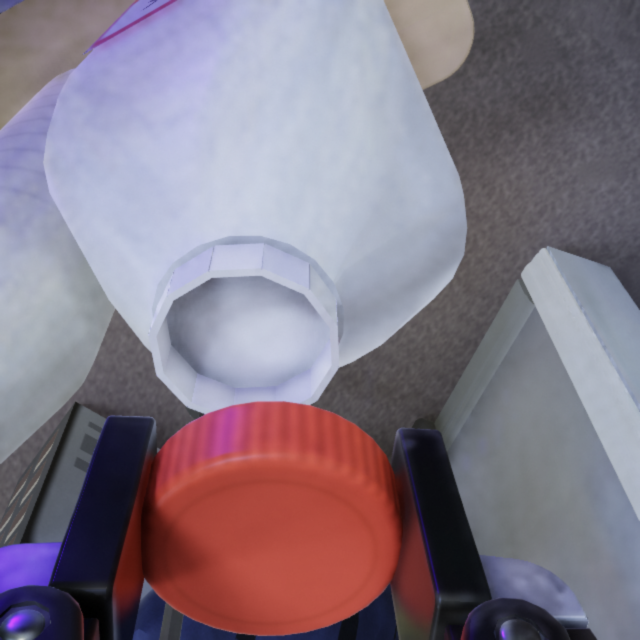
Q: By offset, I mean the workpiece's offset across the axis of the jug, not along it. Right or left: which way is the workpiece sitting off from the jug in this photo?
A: right
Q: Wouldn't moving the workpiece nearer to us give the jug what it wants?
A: Yes
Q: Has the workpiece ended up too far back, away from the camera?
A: Yes
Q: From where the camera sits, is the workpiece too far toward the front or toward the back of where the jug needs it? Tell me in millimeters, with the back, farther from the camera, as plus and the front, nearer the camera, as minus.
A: +11 mm
